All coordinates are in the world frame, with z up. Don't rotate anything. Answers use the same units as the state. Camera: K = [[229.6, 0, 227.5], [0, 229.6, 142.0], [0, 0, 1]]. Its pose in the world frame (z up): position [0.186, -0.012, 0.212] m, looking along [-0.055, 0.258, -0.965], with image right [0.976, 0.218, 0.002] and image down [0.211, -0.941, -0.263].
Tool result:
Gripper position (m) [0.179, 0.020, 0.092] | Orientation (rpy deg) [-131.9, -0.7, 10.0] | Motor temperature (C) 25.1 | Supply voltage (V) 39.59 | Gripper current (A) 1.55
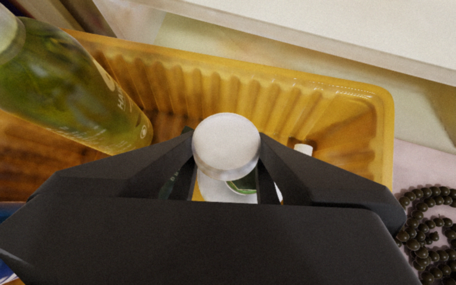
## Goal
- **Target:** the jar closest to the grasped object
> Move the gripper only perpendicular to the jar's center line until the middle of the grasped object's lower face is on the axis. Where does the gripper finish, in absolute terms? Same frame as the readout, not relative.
[0.192, 0.017, 0.092]

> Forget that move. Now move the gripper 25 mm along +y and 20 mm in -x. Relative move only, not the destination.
[-0.020, 0.025, 0.000]
